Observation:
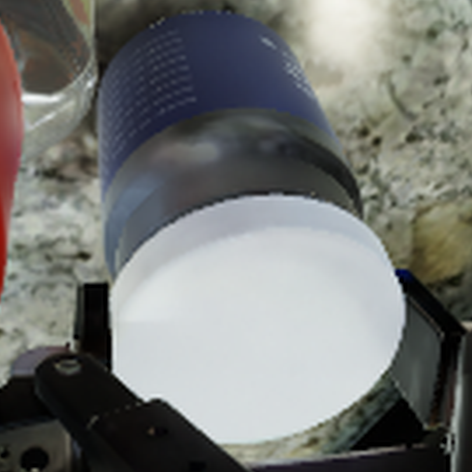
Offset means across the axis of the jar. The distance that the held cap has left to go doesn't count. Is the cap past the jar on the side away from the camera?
Yes

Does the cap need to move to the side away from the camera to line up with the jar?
No

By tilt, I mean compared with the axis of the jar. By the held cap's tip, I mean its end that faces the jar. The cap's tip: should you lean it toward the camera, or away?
toward

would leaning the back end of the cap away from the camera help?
yes

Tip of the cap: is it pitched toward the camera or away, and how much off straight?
Away, 6.6°
